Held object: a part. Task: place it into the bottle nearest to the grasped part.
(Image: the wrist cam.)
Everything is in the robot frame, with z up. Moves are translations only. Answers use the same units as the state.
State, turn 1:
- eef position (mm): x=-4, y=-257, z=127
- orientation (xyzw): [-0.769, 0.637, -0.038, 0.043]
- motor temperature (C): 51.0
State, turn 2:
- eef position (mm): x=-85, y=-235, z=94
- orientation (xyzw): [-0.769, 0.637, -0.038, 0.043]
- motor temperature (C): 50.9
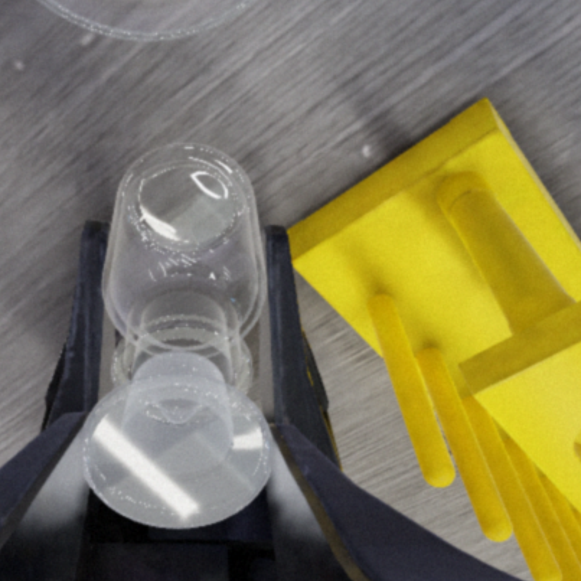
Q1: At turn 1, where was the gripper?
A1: x=-4, y=-257, z=127

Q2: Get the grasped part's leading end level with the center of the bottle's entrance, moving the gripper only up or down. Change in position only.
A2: x=0, y=0, z=-4
